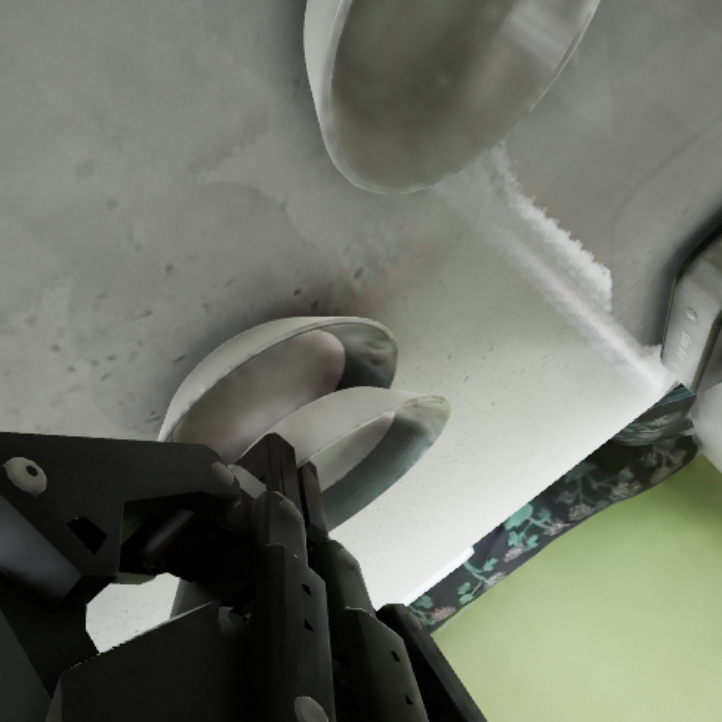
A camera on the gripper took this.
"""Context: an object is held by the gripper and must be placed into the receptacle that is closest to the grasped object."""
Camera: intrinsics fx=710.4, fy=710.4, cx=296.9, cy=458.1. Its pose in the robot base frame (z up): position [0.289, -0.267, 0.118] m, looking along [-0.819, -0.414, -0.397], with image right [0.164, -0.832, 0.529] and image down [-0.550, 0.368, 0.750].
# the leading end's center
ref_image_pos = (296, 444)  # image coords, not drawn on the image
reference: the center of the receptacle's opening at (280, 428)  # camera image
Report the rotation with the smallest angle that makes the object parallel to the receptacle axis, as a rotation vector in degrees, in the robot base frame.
[-3, 5, 0]
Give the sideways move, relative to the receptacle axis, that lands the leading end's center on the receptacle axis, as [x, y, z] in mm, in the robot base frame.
[2.8, 2.8, 0.0]
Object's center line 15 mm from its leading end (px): (324, 482)
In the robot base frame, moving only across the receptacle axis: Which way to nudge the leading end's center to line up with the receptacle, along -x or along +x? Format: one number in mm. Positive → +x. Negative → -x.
3
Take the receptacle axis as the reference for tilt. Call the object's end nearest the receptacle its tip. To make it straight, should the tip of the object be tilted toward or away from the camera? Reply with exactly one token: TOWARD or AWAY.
AWAY
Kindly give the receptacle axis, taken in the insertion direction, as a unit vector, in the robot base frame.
[0.00, 0.00, -1.00]
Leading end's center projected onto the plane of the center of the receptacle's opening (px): (286, 430)
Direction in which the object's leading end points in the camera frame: [-0.55, -0.78, 0.30]
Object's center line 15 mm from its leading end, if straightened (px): (322, 481)
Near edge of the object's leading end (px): (277, 417)
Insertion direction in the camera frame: [-0.53, -0.75, 0.40]
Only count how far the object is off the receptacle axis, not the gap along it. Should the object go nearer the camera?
Yes
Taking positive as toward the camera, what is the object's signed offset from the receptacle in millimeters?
-4 mm
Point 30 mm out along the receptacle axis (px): (333, 502)
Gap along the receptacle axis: 6 mm
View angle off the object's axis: 71 degrees
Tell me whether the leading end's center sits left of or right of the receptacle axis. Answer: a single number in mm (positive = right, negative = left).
1
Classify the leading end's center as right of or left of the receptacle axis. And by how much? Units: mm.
1 mm right
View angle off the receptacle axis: 64 degrees
